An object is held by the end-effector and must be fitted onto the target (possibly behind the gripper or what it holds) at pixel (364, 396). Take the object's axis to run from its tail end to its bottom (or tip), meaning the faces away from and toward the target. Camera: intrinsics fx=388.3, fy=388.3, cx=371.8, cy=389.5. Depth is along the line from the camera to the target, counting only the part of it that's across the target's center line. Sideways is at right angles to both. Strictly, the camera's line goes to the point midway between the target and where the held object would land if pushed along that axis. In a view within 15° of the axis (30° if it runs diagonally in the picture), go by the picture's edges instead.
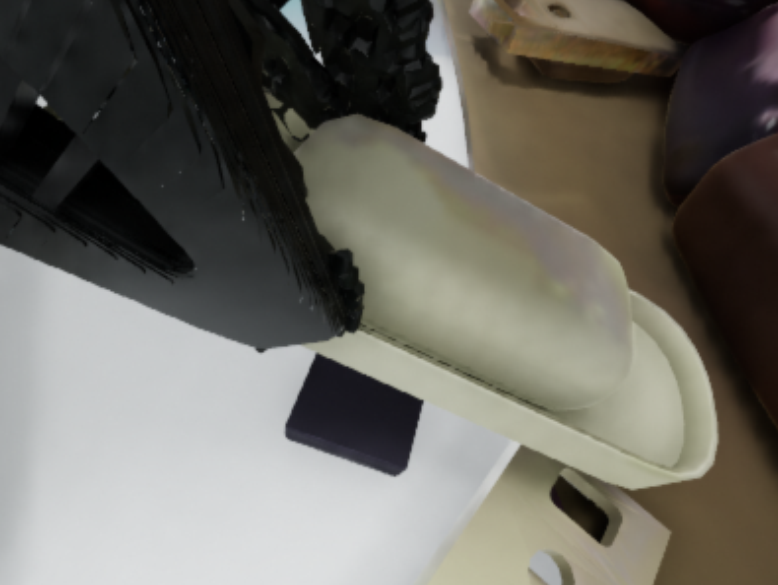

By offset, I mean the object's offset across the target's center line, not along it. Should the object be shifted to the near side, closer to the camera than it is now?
Yes
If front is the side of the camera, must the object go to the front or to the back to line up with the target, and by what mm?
To the front, 4.3 mm.
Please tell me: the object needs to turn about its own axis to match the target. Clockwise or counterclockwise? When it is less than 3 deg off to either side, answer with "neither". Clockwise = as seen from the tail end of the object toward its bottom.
neither
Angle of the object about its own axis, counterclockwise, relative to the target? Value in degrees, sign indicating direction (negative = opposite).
-0.6
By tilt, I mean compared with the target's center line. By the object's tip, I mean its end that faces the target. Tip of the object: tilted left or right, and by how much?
Left by 6.3°
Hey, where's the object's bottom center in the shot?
(396, 287)
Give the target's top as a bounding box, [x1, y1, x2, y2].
[282, 329, 433, 472]
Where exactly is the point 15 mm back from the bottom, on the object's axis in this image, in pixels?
(443, 211)
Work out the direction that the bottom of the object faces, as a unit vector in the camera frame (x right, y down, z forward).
[-0.32, 0.39, 0.86]
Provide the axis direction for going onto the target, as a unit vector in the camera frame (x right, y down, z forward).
[-0.22, 0.42, 0.88]
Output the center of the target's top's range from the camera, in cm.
8.4 cm
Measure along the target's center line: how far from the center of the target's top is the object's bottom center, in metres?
0.0300 m
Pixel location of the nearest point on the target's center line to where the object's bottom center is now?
(404, 314)
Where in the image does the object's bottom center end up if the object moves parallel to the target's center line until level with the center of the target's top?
(359, 375)
